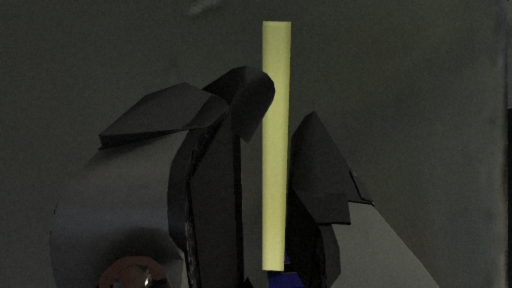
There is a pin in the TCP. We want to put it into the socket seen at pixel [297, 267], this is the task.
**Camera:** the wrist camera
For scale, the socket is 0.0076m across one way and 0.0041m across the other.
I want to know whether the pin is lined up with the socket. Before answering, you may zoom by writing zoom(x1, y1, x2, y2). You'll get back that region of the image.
zoom(160, 108, 340, 288)
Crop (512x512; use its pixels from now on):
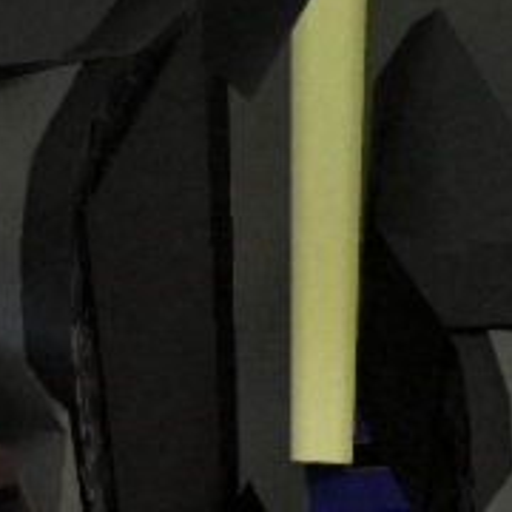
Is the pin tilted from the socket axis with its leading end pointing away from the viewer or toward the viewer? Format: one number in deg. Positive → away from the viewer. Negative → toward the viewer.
+13
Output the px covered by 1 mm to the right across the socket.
11.1
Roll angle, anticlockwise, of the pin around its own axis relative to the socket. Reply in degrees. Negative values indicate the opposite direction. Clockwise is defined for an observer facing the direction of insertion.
-5
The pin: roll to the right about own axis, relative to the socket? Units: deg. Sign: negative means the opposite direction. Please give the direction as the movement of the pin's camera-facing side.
-5
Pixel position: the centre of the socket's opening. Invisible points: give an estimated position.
(391, 453)
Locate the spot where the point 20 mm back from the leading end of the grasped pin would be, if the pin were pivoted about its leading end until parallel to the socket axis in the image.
(312, 254)
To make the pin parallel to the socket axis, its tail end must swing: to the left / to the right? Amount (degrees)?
3° left
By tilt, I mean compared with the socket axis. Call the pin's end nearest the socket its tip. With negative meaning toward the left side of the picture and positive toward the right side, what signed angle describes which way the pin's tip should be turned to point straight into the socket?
+3°
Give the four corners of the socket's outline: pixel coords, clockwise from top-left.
(348, 443), (430, 438), (436, 463), (351, 468)
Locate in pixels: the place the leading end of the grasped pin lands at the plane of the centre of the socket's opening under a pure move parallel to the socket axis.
(322, 464)
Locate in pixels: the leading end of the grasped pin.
(322, 454)
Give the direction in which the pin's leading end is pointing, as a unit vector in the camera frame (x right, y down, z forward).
[0.01, 0.82, 0.57]
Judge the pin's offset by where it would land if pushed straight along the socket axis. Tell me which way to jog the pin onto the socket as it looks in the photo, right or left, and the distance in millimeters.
Right, 6 millimeters
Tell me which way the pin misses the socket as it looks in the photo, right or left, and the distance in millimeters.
Left, 6 millimeters
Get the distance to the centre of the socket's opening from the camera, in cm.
15.8 cm
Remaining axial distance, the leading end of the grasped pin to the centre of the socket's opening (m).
0.001 m
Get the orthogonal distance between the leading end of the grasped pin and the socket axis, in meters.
0.006
